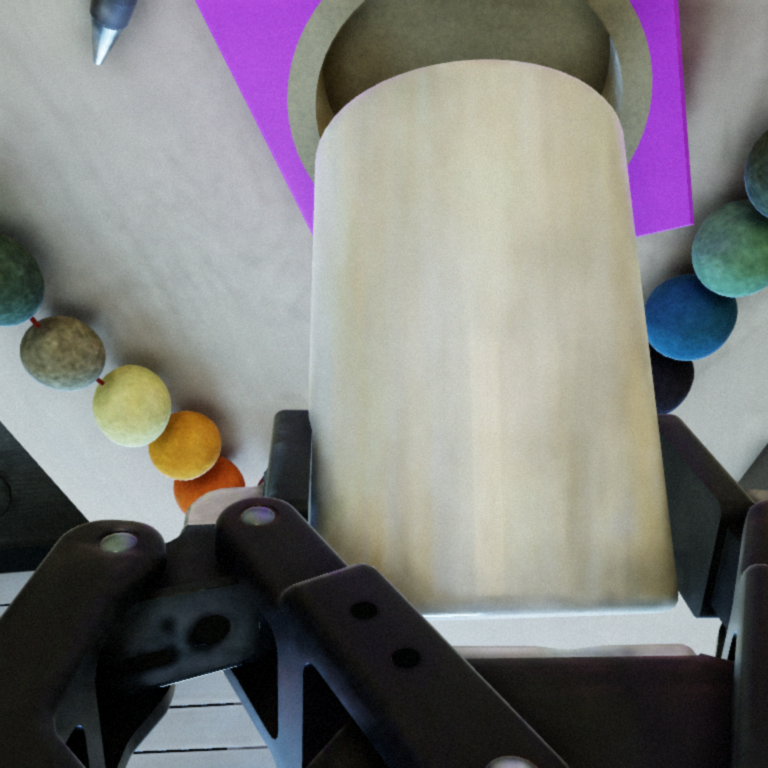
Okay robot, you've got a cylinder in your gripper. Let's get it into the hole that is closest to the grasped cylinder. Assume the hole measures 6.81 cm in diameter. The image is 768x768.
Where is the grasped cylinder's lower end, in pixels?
(467, 154)

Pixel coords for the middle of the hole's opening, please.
(467, 116)

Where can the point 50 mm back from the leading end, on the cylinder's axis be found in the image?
(479, 381)

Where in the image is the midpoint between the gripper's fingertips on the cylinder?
(468, 441)

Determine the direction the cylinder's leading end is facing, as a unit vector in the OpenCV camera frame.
[-0.02, -0.95, 0.30]

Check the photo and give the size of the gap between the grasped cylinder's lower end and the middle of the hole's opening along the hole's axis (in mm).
16.2 mm

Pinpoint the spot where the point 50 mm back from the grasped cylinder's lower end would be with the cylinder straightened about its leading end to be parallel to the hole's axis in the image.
(476, 324)

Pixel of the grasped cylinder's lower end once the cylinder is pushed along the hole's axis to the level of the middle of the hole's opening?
(464, 112)

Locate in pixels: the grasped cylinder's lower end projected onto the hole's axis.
(469, 158)

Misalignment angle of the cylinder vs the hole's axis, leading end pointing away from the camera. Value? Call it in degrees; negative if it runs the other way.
-23

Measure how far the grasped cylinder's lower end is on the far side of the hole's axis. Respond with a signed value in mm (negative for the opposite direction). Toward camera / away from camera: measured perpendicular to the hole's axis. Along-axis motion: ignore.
-0.9

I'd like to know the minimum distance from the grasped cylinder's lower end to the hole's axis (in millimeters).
1.0 mm
